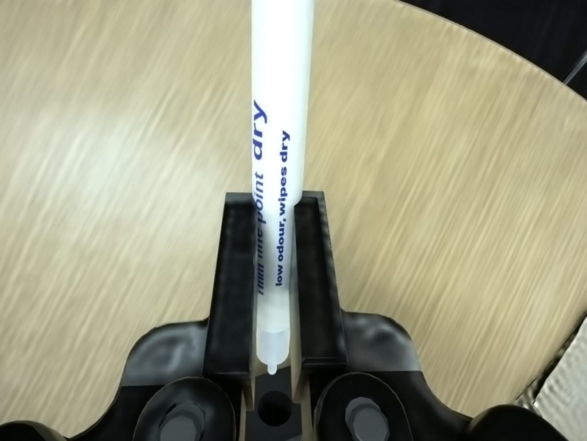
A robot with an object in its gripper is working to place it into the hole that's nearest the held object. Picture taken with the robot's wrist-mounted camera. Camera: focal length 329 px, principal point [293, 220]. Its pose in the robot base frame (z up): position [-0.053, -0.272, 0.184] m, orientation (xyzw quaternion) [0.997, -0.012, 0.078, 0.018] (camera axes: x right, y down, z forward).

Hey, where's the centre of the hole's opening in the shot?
[274, 407]
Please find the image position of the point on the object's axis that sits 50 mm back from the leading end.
[276, 243]
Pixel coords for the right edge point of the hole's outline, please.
[292, 408]
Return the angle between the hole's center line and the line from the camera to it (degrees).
28 degrees
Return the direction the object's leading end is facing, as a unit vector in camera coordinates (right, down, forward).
[-0.05, 0.85, 0.52]
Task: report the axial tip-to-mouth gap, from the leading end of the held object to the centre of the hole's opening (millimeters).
26 mm
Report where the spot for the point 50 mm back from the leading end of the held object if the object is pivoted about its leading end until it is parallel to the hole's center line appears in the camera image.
[278, 246]
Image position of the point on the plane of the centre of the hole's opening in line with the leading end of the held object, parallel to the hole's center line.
[269, 414]
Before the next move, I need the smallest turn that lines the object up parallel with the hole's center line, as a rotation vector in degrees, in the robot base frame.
[1, 0, 0]
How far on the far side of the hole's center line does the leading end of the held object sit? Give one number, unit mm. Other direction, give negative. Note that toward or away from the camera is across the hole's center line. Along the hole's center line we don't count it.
-3
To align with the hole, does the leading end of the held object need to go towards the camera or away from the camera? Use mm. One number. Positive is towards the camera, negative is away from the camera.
-3
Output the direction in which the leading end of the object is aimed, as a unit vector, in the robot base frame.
[0.01, -0.87, -0.49]
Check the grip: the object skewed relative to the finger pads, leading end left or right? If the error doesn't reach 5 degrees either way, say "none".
none
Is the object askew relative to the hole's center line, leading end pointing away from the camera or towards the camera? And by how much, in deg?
Towards, 1 degree
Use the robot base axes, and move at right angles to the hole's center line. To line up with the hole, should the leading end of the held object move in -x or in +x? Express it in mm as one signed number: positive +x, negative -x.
2
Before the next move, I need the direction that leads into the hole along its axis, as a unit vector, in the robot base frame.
[0.00, -0.86, -0.51]
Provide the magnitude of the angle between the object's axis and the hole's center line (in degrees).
1 degree
